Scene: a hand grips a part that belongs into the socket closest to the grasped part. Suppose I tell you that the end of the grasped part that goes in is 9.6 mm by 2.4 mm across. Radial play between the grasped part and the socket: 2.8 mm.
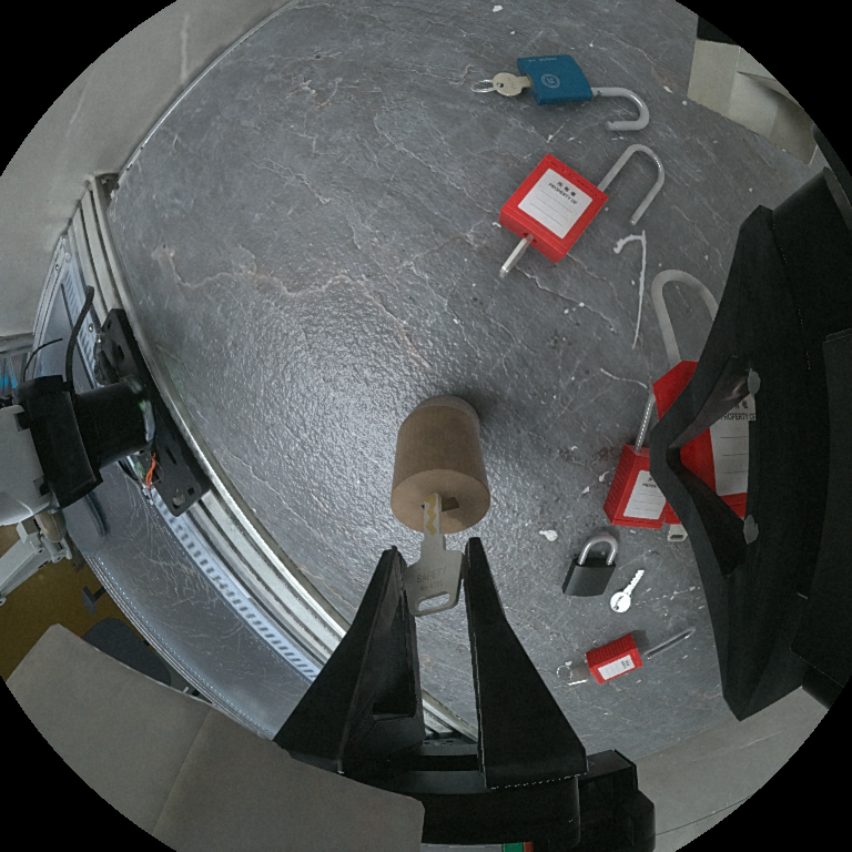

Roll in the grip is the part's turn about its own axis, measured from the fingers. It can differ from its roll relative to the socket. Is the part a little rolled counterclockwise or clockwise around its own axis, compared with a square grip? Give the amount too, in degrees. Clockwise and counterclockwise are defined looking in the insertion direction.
counterclockwise, 16.7°
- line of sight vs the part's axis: 45.5°
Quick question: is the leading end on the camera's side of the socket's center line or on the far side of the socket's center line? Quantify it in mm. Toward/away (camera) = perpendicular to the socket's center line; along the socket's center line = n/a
camera's side, 7.1 mm
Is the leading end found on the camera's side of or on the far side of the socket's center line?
camera's side
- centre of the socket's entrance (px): (440, 506)
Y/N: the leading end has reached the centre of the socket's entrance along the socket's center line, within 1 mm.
yes
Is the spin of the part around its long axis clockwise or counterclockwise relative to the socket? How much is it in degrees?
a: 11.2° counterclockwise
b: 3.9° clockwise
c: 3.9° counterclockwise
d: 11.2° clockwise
a
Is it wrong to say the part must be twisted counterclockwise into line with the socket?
Yes
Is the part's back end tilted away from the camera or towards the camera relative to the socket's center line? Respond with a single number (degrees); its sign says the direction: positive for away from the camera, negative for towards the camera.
-2.9
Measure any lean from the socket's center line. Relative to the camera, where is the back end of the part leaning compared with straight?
Toward the camera
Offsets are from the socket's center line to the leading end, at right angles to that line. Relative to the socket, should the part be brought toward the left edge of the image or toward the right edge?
It should be brought toward the right edge.
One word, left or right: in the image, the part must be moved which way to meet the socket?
right
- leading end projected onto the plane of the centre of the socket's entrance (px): (432, 495)
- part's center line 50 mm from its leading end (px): (432, 605)
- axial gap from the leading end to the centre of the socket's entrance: 0.1 mm
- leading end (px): (432, 495)
